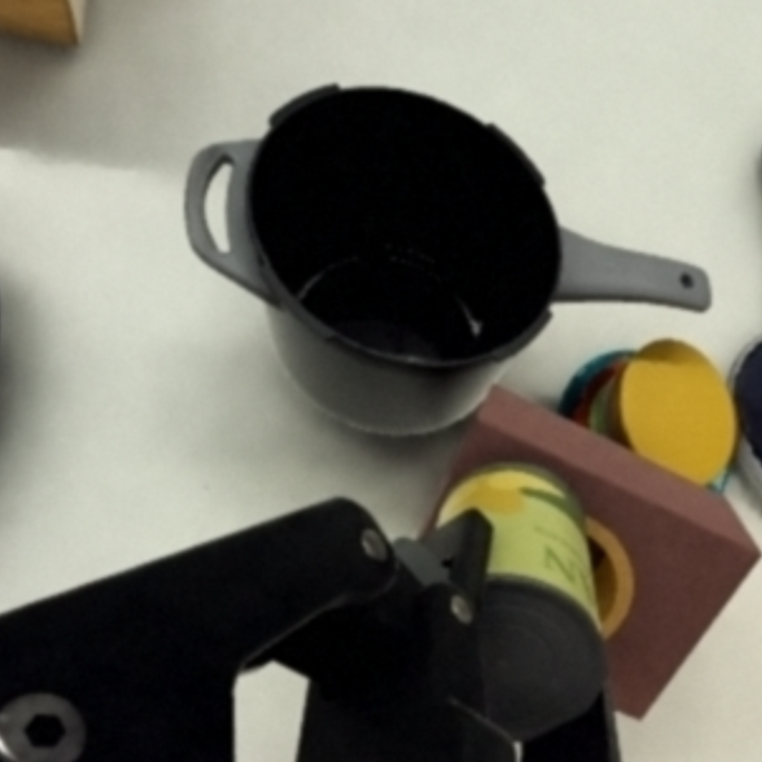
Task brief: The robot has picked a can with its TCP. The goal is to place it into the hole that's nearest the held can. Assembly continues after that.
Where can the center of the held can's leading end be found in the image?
[511, 531]

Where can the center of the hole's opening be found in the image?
[545, 587]

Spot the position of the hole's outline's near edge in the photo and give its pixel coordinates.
[552, 522]

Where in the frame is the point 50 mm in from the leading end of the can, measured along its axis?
[503, 635]

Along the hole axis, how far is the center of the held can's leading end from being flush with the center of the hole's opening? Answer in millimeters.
5 mm

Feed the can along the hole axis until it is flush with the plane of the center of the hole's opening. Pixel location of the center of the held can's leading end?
[512, 524]

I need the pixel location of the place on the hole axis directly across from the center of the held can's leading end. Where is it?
[545, 595]

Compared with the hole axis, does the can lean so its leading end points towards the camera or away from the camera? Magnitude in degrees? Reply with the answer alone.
towards, 3°

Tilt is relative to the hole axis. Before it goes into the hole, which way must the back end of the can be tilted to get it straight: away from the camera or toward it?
The back end must be tilted 3° toward the camera.

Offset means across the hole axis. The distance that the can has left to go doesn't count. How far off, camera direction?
21 mm too close to the camera.
